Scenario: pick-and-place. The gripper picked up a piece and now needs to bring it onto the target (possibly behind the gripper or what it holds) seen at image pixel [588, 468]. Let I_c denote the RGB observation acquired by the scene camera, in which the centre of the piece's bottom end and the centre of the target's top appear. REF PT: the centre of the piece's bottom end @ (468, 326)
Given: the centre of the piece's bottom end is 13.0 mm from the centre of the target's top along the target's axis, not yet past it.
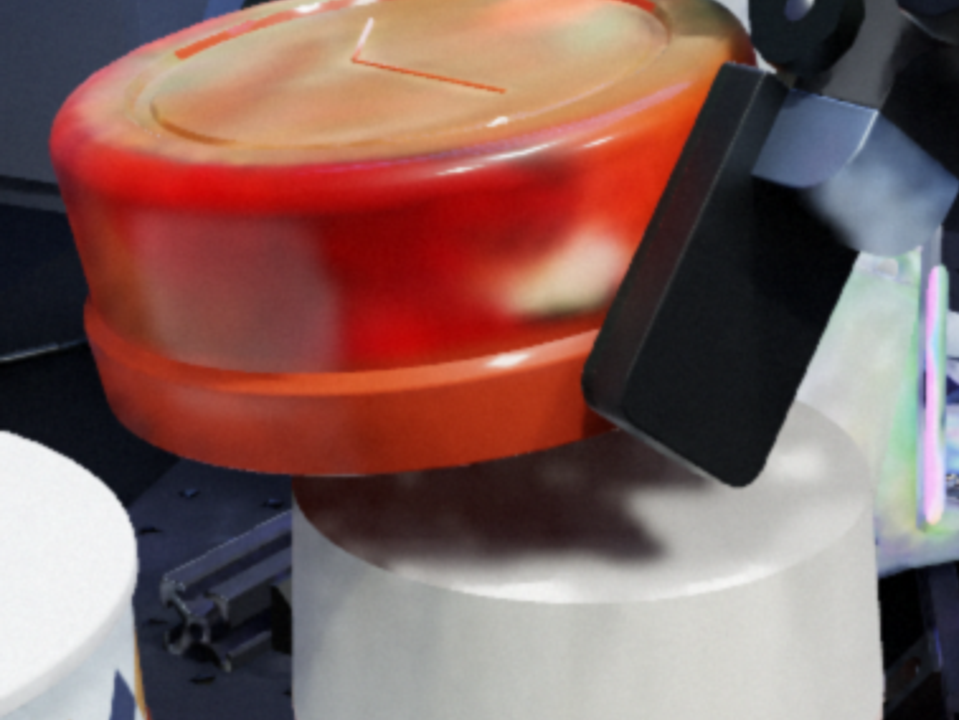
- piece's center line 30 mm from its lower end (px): (409, 62)
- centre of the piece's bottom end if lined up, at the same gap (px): (584, 360)
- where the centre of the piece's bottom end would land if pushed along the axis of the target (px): (474, 432)

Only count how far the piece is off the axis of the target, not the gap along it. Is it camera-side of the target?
No.

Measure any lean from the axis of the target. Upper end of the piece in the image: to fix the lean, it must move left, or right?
right

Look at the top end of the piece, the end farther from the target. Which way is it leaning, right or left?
Left
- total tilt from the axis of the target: 8.5°
